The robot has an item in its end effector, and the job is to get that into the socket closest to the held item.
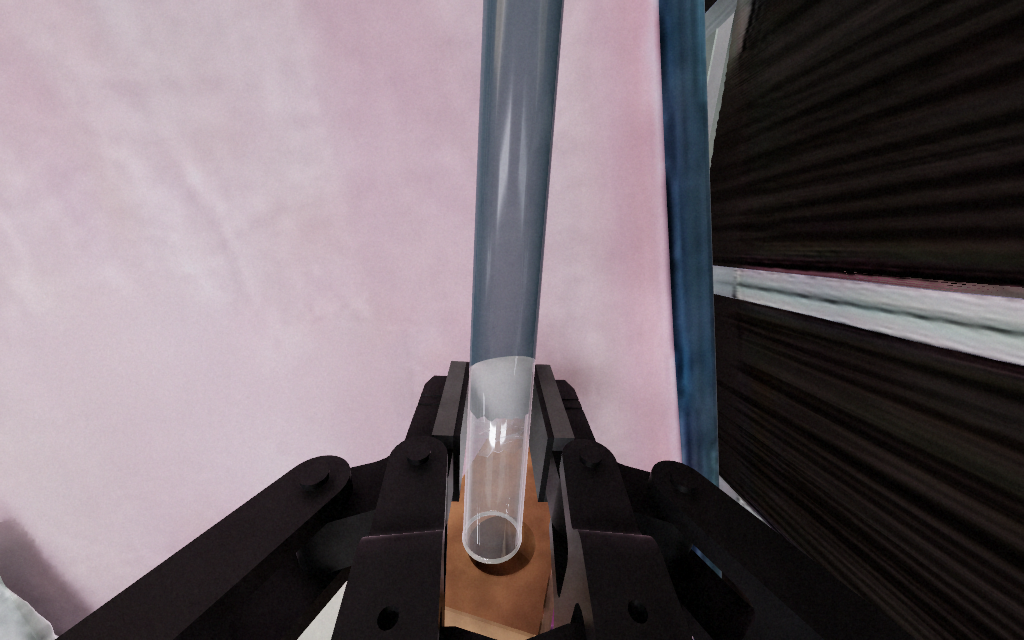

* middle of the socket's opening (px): [501, 542]
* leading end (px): [492, 537]
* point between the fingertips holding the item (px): [499, 397]
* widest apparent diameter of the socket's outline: 69 px
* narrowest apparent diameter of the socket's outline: 60 px
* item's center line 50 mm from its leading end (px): [499, 405]
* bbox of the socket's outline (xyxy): [467, 515, 535, 576]
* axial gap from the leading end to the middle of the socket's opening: 2.0 mm
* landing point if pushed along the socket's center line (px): [492, 542]
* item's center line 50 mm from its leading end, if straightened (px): [487, 406]

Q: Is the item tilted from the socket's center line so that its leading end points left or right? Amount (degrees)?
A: left, 5°

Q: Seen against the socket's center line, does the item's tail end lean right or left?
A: right

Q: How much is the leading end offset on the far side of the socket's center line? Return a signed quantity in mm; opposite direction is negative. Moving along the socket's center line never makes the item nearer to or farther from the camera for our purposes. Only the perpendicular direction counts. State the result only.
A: 0.5

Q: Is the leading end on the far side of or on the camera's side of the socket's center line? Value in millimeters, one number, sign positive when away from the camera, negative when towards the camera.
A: 0.5

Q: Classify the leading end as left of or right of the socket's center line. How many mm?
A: left, 3.3 mm

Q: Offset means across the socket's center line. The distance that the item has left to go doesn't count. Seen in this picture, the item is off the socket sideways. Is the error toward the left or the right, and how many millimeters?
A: Toward the left, 3.3 mm
